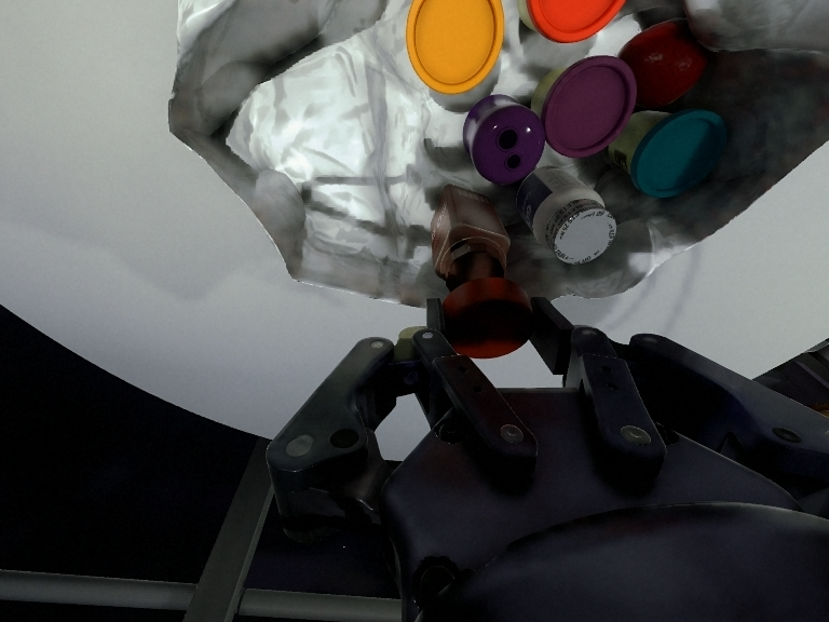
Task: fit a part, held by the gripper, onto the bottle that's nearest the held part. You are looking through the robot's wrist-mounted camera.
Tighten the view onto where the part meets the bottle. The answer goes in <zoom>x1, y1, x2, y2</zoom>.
<zoom>410, 180, 580, 350</zoom>
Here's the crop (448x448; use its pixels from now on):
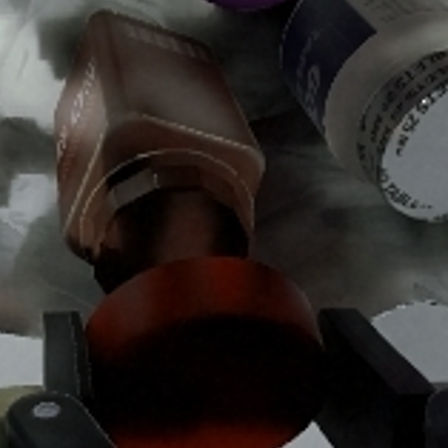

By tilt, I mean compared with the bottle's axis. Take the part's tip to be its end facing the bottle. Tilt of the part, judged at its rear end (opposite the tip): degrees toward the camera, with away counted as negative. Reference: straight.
-5°

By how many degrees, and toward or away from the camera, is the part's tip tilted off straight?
5 degrees, toward the camera.

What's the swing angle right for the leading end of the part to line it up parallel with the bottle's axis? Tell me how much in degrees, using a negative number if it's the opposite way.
-2

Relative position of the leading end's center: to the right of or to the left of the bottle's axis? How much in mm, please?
0.0 mm

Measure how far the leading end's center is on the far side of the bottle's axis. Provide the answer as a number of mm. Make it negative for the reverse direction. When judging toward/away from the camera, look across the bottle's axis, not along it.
-7.5

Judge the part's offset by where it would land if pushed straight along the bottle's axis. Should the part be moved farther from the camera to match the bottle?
Yes

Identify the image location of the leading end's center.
(195, 345)

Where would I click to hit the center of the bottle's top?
(173, 258)

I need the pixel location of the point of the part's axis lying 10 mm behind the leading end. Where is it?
(203, 383)

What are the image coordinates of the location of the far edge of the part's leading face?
(214, 417)

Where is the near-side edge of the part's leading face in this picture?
(173, 259)

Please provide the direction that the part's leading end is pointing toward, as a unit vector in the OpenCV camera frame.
[0.01, -0.69, 0.72]

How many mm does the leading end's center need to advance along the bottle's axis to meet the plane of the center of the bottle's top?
41.7 mm

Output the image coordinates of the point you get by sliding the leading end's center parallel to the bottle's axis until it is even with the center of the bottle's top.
(166, 232)

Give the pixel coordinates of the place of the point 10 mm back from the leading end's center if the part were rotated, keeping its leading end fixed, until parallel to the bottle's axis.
(204, 379)
